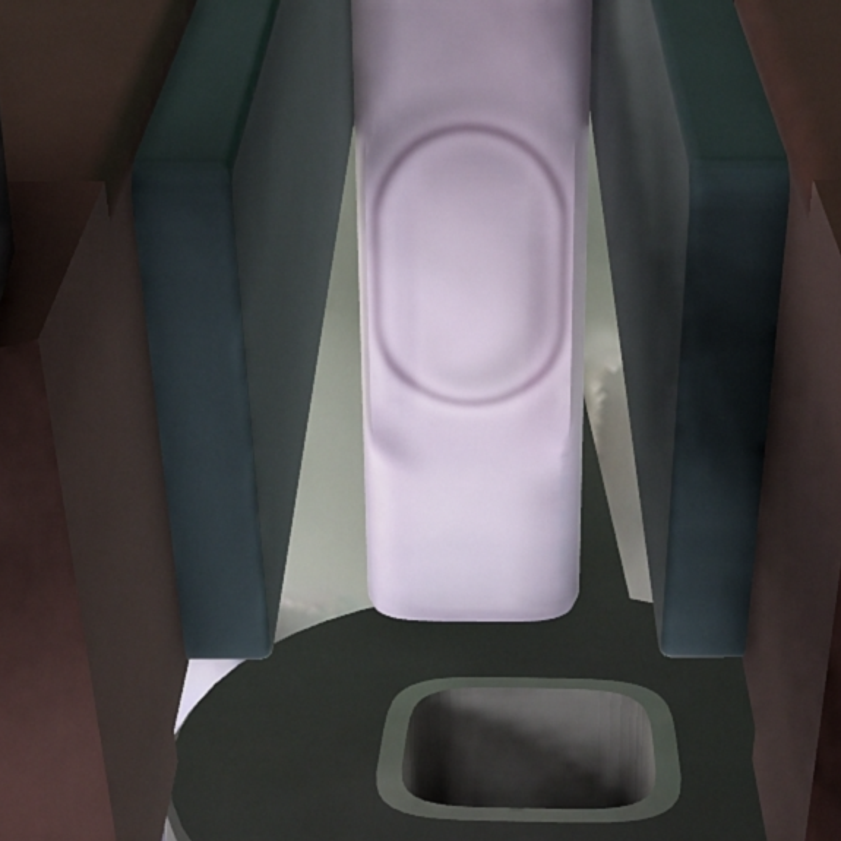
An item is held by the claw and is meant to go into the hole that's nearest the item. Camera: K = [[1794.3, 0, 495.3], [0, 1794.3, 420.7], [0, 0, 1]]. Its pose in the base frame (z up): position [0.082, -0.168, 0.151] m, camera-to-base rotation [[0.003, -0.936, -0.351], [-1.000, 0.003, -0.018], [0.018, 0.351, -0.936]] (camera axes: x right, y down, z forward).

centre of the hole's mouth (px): [529, 745]
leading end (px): [474, 584]
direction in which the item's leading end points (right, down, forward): [0.00, 0.92, 0.38]
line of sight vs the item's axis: 62.3 degrees
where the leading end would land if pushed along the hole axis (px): [474, 720]
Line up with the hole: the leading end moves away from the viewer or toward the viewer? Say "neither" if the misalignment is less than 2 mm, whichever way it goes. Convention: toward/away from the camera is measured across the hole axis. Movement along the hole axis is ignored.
toward
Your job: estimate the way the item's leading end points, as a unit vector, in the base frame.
[-1.00, 0.00, -0.03]
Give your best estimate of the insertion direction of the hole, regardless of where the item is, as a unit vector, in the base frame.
[-1.00, 0.00, 0.00]
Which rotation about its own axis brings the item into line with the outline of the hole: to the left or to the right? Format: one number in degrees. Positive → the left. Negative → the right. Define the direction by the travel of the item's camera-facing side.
0.7
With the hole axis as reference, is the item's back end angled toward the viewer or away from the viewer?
toward
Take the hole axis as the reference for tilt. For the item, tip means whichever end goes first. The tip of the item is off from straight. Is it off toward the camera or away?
away
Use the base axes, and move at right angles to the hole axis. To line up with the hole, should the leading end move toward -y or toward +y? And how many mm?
3.7 mm -y
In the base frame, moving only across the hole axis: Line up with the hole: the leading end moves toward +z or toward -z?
+z
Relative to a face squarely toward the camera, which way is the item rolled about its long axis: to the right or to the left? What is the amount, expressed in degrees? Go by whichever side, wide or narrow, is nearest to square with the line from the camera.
1.7 degrees left
